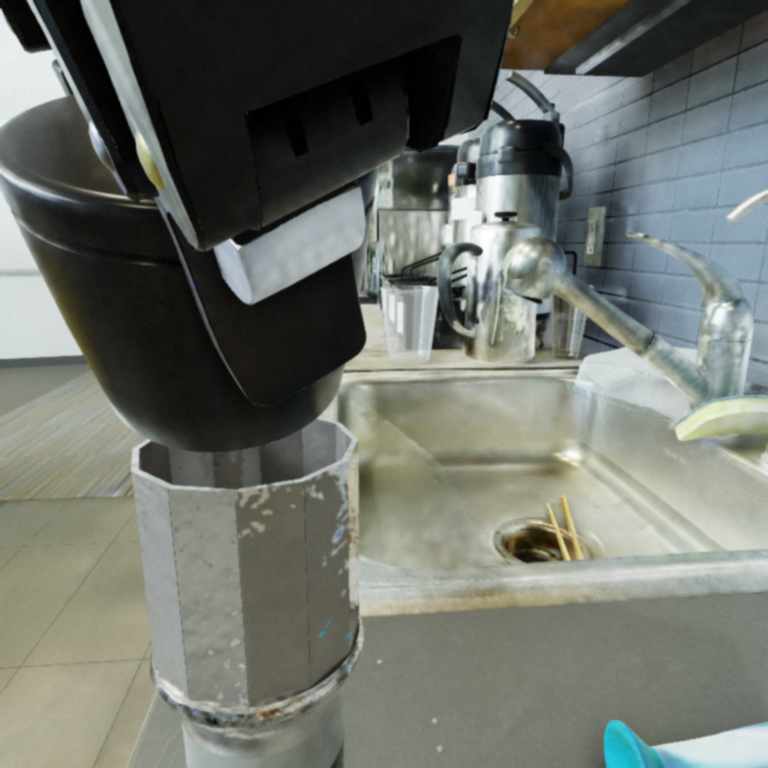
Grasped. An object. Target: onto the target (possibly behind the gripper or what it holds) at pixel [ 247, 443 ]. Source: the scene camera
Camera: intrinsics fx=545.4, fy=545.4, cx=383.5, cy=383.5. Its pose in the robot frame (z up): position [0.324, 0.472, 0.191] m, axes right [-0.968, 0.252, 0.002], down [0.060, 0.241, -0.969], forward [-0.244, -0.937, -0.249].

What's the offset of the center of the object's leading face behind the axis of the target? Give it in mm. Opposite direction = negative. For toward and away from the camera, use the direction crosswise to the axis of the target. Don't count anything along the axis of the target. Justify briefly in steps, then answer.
Lower end at x=230, y=370, target at x=247, y=443
Gap along the axis ≈ 16.2 mm
Pushed straight on, it lands at x=235, y=438
Its miss has a component of 6.6 px away from the viewer
Scale that way ≈ 1.48 px/mm
Offset = 6.6 / 1.48 = 4.5 mm
Answer: 4.5
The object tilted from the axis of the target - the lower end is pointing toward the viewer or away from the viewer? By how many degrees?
Away, 28°
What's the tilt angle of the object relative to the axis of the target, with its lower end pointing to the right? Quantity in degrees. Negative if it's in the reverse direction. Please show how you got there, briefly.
Lower end at x=230, y=370
10 mm back along its center line: x=226, y=334
If it were straight, that would be at x=227, y=326
The difference has a component of 1.9 px to the left
At about 4.81 px/mm, that's 1.9 / 4.81 = 0.4 mm
Its tail end leans asin(0.4 / 10) = 2° that way, so its lower end points to the right
Answer: 2
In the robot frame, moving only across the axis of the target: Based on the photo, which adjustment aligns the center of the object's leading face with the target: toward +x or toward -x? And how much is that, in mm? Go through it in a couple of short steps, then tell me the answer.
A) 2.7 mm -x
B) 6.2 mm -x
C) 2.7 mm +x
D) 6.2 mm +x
Move to the right ≈ 2.6 mm, along [-1.00, -0.02, 0.00]
Move away from the viewer ≈ -4.4 mm, along [0.02, -1.00, 0.00]
x: 2.6 × -1.0 + -4.4 × 0.02 = -2.7 mm
Answer: A
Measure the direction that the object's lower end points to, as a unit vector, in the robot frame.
[-0.03, -0.47, -0.88]
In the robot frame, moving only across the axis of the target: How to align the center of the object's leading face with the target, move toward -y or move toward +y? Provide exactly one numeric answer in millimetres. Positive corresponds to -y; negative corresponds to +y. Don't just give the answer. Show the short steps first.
Move to the right ≈ 2.6 mm, along [-1.00, -0.02, 0.00]
Move away from the viewer ≈ -4.4 mm, along [0.02, -1.00, 0.00]
y: 2.6 × -0.02 + -4.4 × -1.0 = 4.3 mm
Answer: -4.3
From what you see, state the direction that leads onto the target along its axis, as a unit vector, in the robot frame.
[0.00, 0.00, -1.00]
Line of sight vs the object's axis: 49°
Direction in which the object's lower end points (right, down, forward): [-0.09, 0.74, 0.67]
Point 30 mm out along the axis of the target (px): x=239, y=310
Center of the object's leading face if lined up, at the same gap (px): x=243, y=374
